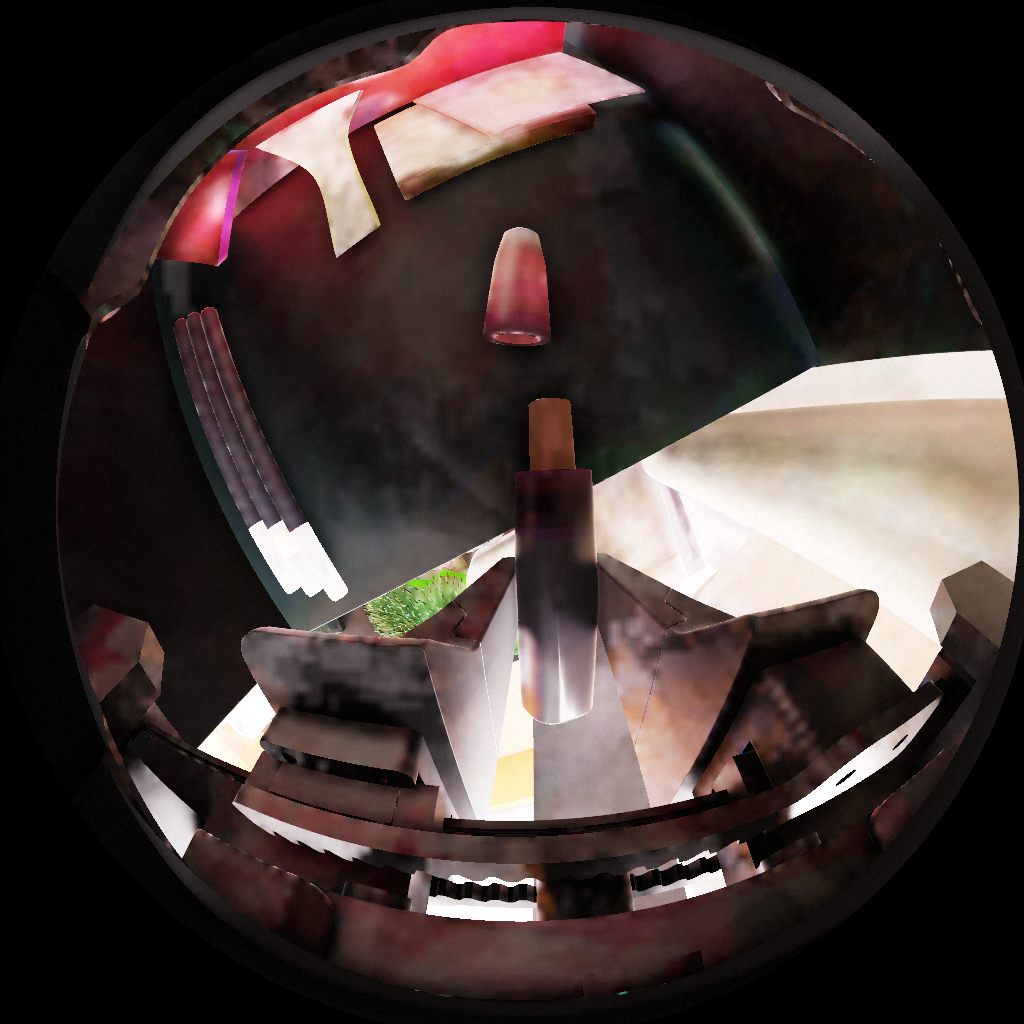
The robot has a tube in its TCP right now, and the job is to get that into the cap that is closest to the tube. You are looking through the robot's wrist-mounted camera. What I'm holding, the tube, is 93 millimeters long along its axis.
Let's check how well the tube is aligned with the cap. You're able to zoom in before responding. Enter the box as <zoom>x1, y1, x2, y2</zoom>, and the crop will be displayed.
<zoom>380, 240, 630, 490</zoom>
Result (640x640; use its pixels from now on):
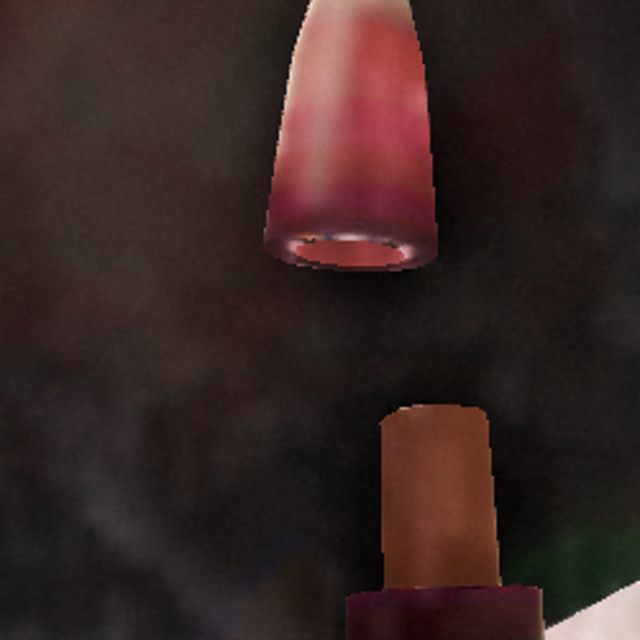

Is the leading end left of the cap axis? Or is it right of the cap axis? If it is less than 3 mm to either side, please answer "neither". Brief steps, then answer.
Leading end at [433, 415], cap at [350, 253]
Gap along the axis ≈ 18.0 mm
Pushed straight in, it lands at [440, 255]
Its miss has a component of 90.1 px right
Scale that way ≈ 9.12 px/mm
Offset = 90.1 / 9.12 = 9.9 mm
Answer: right

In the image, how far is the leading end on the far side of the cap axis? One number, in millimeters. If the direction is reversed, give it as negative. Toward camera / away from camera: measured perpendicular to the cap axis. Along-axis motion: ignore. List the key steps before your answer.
Leading end at [433, 415], cap at [350, 253]
Gap along the axis ≈ 18.0 mm
Pushed straight in, it lands at [440, 255]
Its miss has a component of 2.5 px towards the camera
Scale that way ≈ 2.19 px/mm
Offset = 2.5 / 2.19 = 1.1 mm
Answer: -1.1

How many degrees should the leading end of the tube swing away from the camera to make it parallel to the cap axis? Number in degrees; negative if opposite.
-9

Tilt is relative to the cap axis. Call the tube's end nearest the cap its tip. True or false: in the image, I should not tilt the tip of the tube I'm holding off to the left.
True

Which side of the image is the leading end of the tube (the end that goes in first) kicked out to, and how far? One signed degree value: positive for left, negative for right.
6°
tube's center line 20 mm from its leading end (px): [443, 597]
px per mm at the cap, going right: 9.1
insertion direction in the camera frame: [0.05, -0.97, -0.22]
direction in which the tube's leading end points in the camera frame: [-0.05, -1.00, -0.07]
